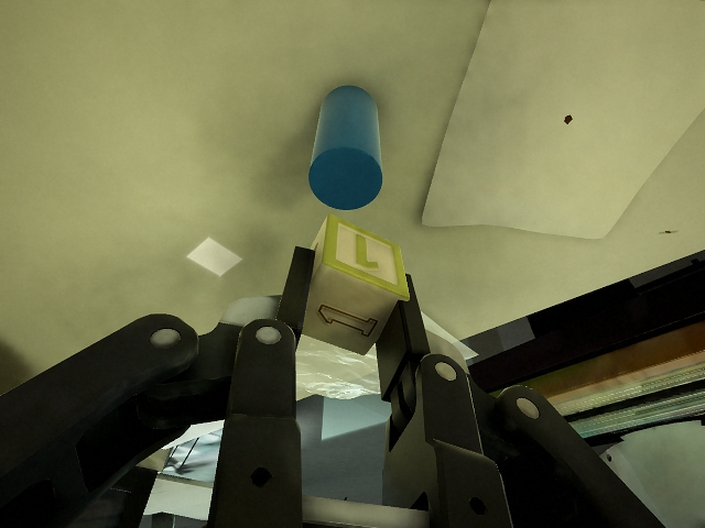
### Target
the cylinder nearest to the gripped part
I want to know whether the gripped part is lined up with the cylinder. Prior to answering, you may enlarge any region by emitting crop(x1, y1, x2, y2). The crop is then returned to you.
crop(210, 100, 480, 370)
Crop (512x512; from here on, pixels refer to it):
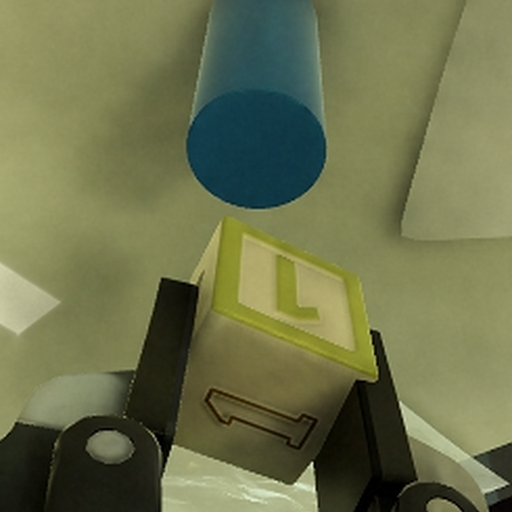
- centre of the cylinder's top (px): (256, 154)
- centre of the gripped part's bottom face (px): (259, 302)
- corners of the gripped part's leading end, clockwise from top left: (223, 212), (362, 272), (289, 378), (163, 330)
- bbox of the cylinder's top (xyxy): [186, 90, 326, 209]
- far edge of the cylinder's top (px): (254, 211)
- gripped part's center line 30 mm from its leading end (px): (255, 409)
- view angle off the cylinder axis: 33.7 deg
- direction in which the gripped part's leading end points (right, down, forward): [0.01, -0.59, 0.80]
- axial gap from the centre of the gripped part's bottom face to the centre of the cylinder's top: 24.1 mm
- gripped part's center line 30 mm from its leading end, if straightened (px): (255, 430)
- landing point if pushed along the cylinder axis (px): (262, 225)
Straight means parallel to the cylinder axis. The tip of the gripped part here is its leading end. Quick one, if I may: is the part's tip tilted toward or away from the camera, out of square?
Away
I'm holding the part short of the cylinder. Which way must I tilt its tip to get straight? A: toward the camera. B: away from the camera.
A
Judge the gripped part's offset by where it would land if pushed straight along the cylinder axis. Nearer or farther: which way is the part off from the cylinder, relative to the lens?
Farther
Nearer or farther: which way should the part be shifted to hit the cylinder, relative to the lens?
Nearer
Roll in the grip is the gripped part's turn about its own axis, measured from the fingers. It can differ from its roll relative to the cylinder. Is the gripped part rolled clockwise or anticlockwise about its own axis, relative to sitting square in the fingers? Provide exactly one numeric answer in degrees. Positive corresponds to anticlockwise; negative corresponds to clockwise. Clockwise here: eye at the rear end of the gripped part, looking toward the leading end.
-10.1
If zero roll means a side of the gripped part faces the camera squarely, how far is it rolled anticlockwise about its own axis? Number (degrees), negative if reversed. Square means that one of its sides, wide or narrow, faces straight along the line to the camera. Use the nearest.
-23.7
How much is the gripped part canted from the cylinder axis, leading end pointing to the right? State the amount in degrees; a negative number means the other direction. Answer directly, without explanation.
0.4
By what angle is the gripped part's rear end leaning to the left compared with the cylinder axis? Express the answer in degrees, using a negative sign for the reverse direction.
0.4
